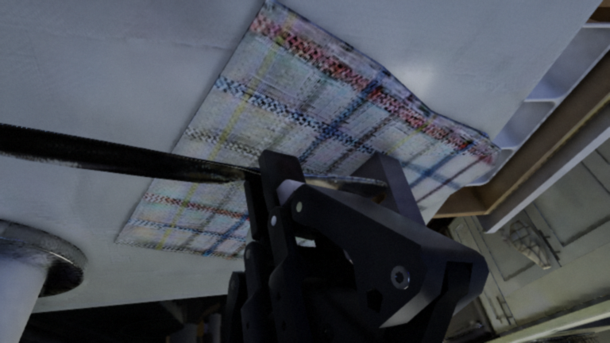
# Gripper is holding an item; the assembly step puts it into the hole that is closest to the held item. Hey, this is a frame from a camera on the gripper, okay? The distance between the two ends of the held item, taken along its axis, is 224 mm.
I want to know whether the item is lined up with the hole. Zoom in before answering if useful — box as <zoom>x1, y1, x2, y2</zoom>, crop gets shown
<zoom>310, 130, 450, 270</zoom>
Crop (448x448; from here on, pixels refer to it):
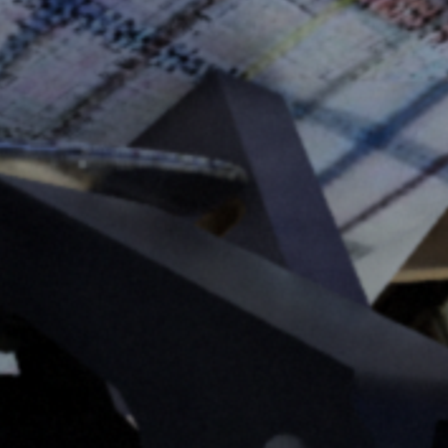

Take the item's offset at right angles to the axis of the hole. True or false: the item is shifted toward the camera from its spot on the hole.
True

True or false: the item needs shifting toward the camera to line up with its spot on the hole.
False

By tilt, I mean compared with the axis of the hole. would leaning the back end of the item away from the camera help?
yes

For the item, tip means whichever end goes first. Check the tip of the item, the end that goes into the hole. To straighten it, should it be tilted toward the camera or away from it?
Toward the camera

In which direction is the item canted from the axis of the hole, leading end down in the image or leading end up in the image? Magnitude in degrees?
up, 7°

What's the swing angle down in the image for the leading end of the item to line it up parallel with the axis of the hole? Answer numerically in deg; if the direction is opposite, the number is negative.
7

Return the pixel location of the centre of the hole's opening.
x=206, y=230

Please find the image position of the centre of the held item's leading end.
x=229, y=194

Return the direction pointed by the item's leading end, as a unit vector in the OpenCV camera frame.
[0.78, 0.13, 0.62]

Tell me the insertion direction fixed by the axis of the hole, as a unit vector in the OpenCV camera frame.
[0.82, 0.27, 0.50]

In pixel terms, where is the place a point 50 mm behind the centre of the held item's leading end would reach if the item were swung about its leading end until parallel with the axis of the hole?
x=60, y=135

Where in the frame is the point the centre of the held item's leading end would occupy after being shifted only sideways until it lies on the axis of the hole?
x=201, y=229

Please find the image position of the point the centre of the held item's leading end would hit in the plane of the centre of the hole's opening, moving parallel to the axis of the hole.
x=235, y=196
